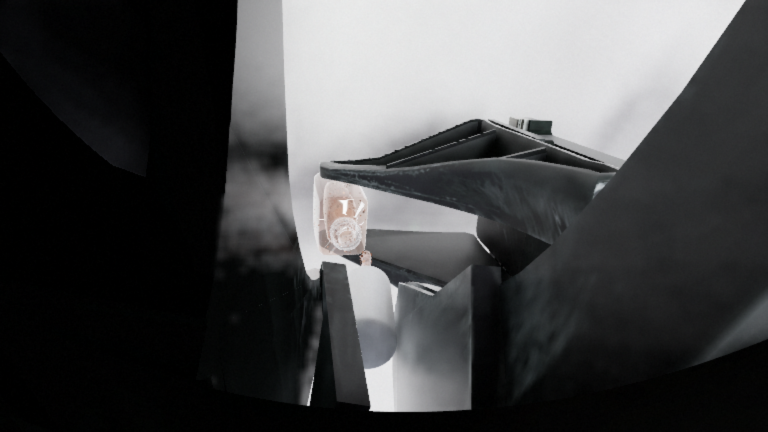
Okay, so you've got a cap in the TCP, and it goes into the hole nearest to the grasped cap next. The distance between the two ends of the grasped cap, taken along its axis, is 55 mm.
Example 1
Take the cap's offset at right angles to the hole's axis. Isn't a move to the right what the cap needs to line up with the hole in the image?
No
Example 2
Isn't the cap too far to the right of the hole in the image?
Yes
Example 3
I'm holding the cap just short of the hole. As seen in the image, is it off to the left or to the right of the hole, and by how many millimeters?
To the right, 4.5 mm
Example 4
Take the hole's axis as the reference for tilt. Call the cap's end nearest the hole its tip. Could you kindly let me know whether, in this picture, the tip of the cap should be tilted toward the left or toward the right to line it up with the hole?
The tip should be tilted toward the left.
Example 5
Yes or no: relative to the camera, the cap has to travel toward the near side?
Yes
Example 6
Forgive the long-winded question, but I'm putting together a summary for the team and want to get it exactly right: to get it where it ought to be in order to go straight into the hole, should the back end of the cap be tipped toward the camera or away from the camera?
Away
